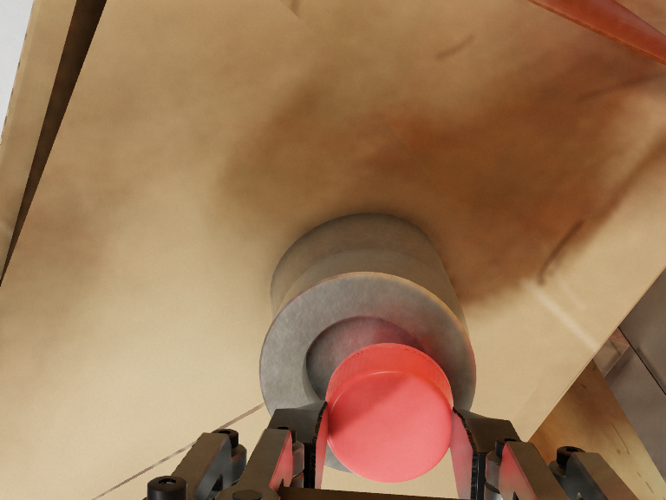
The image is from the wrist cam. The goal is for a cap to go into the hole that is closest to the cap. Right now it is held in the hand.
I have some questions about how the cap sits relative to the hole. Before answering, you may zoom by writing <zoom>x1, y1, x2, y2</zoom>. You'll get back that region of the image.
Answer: <zoom>250, 200, 550, 500</zoom>
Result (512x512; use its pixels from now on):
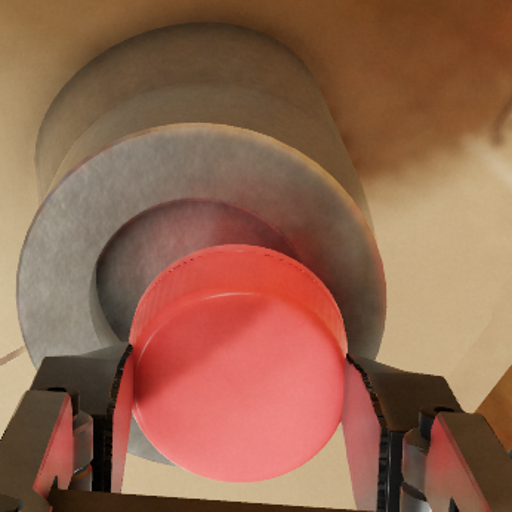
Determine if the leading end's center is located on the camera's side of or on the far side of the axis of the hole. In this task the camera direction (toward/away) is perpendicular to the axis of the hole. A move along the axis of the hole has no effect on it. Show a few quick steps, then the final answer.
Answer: Leading end at (237, 342), hole at (198, 302)
Gap along the axis ≈ 5.7 mm
Pushed straight in, it lands at (238, 329)
Its miss has a component of 23.0 px away from the camera
Scale that way ≈ 4.88 px/mm
Offset = 23.0 / 4.88 = 4.7 mm
Answer: far side
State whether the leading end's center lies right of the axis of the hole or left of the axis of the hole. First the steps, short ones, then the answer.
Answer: Leading end at (237, 342), hole at (198, 302)
Gap along the axis ≈ 5.7 mm
Pushed straight in, it lands at (238, 329)
Its miss has a component of 41.3 px right
Scale that way ≈ 5.27 px/mm
Offset = 41.3 / 5.27 = 7.8 mm
Answer: right
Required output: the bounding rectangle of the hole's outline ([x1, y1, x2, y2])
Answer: [89, 198, 309, 402]
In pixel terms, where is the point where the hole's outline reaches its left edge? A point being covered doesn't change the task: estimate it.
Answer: (89, 293)
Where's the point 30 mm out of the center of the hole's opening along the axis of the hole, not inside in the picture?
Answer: (190, 374)
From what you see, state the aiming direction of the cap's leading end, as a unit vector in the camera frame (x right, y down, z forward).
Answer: [0.08, -0.28, 0.96]
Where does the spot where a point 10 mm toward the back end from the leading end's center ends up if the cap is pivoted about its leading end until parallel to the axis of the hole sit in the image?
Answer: (236, 366)
